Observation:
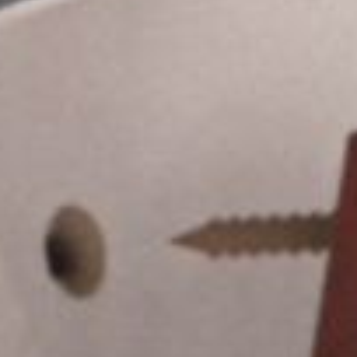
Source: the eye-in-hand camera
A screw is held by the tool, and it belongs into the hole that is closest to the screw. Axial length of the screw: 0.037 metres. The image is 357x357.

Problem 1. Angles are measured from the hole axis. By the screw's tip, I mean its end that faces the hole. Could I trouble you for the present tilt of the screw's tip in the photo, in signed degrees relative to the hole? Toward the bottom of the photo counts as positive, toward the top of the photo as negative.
-8°
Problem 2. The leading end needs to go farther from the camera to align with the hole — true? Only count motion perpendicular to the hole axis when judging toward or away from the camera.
No
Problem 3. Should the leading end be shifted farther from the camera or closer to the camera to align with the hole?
Closer
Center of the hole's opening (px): (76, 251)
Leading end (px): (165, 241)
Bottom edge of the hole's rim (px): (84, 292)
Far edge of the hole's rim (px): (101, 246)
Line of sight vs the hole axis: 53 degrees
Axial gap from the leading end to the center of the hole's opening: 5.8 mm
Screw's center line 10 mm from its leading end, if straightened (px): (271, 217)
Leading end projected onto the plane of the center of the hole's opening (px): (106, 254)
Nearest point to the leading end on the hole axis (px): (137, 237)
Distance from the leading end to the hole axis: 3.9 mm
